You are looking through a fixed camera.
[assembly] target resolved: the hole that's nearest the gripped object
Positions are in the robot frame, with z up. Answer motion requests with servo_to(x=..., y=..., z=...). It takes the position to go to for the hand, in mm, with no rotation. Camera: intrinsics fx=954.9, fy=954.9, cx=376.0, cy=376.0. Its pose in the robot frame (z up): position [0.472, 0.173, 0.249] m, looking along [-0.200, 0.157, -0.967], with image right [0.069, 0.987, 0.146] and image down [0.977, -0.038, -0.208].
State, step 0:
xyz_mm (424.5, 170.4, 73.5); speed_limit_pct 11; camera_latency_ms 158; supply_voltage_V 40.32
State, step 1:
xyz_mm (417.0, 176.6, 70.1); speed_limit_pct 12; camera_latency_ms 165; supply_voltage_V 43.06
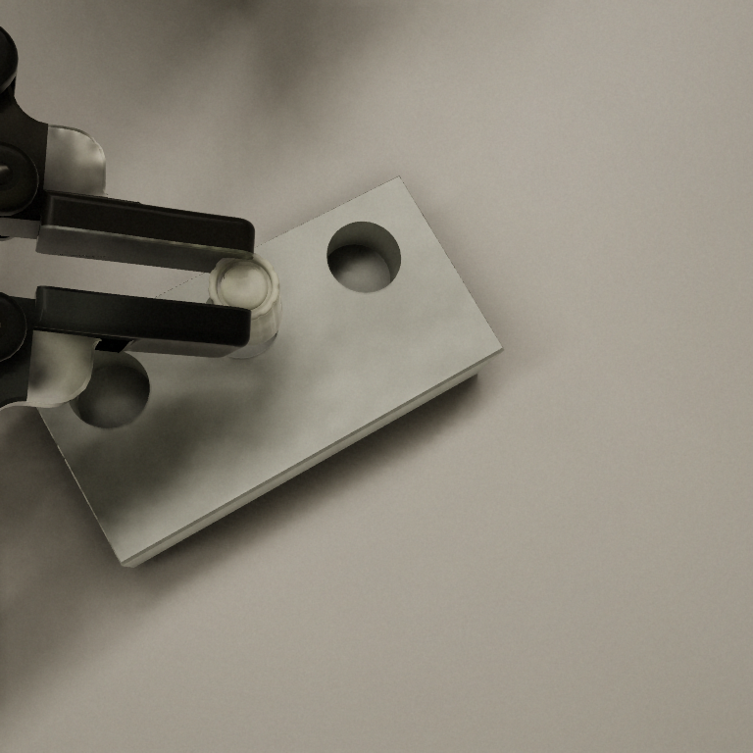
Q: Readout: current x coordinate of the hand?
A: 417.0
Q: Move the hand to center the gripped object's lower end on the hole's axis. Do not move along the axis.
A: servo_to(x=412.8, y=175.0, z=70.1)
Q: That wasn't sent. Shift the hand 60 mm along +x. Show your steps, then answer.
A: Now at (417.0, 176.6, 70.1)
Move by (60.0, 0.0, 0.0)
x: 417.0 + 60.0 = 477.0
y: 176.6 + 0.0 = 176.6
z: 70.1 + 0.0 = 70.1
So: servo_to(x=477.0, y=176.6, z=70.1)
